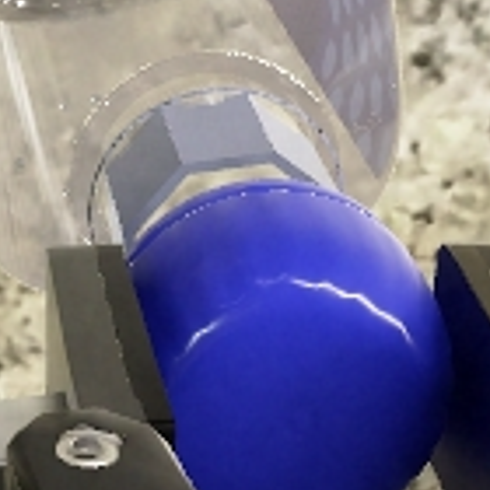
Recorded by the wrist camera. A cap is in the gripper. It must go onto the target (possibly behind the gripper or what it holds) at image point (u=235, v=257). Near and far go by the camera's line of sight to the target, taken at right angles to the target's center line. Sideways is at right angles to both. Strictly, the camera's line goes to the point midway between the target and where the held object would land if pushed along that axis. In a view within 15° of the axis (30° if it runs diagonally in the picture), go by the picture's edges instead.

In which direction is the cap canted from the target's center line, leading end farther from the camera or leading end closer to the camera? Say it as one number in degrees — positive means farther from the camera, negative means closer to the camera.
2.2
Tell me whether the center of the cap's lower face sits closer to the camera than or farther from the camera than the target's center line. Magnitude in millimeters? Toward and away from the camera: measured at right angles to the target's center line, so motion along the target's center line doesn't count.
closer, 5.2 mm
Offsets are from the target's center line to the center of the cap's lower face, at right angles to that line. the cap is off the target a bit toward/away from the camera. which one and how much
toward, 5.2 mm
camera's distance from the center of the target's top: 20.2 cm
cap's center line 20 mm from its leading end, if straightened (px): x=299, y=425
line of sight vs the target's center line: 29.6°
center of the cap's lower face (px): x=256, y=315
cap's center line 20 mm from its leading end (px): x=296, y=418
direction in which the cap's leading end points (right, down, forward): [-0.02, -0.40, 0.92]
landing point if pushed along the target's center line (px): x=219, y=219
